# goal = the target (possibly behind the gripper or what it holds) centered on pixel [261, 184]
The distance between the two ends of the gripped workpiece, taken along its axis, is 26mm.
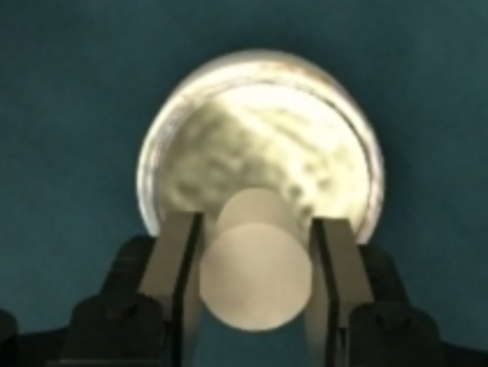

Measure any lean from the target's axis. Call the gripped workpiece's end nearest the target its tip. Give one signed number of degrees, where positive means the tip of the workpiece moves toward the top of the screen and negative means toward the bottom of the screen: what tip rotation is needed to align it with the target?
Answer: -7
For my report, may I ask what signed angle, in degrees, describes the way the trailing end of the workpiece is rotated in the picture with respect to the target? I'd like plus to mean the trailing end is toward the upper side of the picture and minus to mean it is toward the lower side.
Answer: -7°
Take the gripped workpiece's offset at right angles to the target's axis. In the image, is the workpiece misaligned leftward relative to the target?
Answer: Yes
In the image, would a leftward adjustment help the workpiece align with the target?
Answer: No
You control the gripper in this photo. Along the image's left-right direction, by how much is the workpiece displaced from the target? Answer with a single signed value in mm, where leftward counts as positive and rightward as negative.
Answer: +1.5 mm
